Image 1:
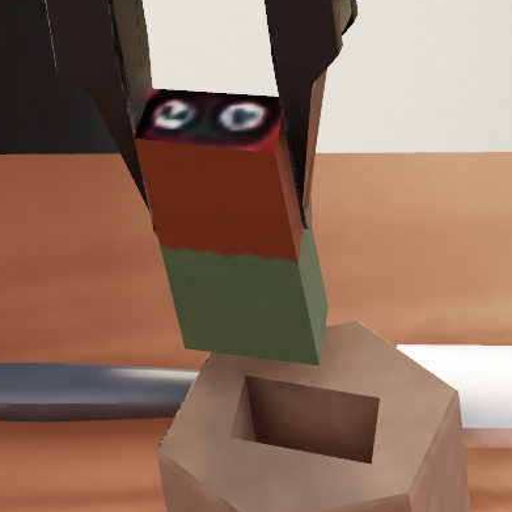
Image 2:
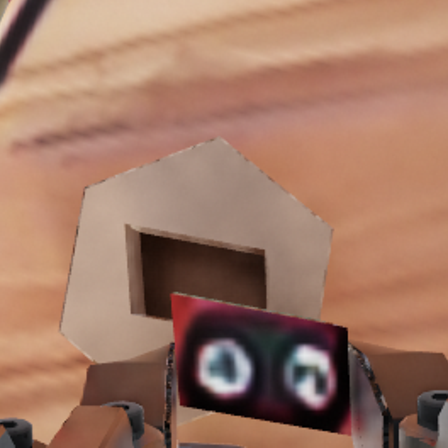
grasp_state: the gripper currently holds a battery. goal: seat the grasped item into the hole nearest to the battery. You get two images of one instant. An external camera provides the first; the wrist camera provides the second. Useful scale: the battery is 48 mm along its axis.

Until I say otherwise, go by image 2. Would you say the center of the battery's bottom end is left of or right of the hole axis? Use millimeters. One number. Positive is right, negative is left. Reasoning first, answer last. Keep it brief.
Leading end at (248, 349), hole at (195, 280)
Gap along the axis ≈ 9.8 mm
Pushed straight in, it lands at (250, 348)
Its miss has a component of 54.3 px right
Scale that way ≈ 5.33 px/mm
Offset = 54.3 / 5.33 = 10.2 mm
Final answer: +10.2

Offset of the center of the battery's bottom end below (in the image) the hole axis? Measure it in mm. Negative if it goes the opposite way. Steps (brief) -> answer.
Leading end at (248, 349), hole at (195, 280)
Gap along the axis ≈ 9.8 mm
Pushed straight in, it lands at (250, 348)
Its miss has a component of 68.5 px down in the image
Scale that way ≈ 5.4 px/mm
Offset = 68.5 / 5.4 = 12.7 mm
Final answer: +12.7

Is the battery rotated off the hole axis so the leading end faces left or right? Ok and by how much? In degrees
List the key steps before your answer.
Leading end at (248, 349)
30 mm back along its center line: (256, 359)
If it were straight, that would be at (243, 354)
The difference has a component of 12.0 px right
At about 6.29 px/mm, that's 12.0 / 6.29 = 1.9 mm
Its rear end leans asin(1.9 / 30) = 4° that way, so its leading end points left
Final answer: Left, 4 degrees

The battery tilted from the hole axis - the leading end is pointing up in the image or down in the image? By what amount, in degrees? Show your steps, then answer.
Leading end at (248, 349)
30 mm back along its center line: (256, 359)
If it were straight, that would be at (243, 354)
The difference has a component of 5.2 px down in the image
At about 6.4 px/mm, that's 5.2 / 6.4 = 0.8 mm
Its rear end leans asin(0.8 / 30) = 2° that way, so its leading end points up in the image
Final answer: Up, 2 degrees

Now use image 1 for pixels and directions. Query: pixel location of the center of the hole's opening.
(307, 419)

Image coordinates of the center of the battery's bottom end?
(258, 329)

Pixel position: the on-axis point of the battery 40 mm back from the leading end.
(219, 153)

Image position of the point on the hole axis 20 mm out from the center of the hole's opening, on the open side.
(295, 336)

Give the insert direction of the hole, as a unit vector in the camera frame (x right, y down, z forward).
[0.11, 0.73, 0.67]

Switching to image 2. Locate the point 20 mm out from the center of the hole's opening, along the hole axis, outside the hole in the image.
(188, 277)

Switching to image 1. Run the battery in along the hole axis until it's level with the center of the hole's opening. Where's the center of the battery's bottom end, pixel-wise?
(264, 369)
